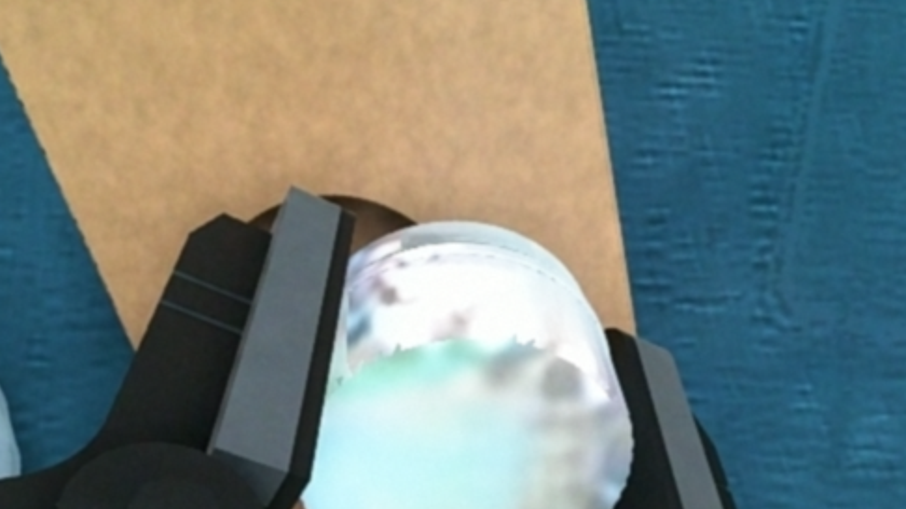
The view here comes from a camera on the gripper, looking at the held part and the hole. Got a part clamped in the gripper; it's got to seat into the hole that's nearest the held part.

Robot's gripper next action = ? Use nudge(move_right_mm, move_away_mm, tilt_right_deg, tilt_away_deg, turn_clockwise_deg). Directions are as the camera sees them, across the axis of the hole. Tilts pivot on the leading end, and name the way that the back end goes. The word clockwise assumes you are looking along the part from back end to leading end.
nudge(-13.8, 9.2, -2, -10, 0)
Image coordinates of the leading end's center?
x=449, y=353
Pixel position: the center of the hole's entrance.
x=337, y=330
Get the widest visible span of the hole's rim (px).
271
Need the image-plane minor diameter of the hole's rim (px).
248
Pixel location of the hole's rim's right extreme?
x=472, y=337
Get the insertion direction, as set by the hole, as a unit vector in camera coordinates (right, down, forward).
[-0.01, -0.45, 0.89]
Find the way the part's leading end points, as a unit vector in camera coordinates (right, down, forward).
[-0.04, -0.60, 0.80]
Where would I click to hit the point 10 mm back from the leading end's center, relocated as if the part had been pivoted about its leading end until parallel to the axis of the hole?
x=454, y=396
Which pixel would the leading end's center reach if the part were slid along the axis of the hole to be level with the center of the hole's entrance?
x=439, y=273
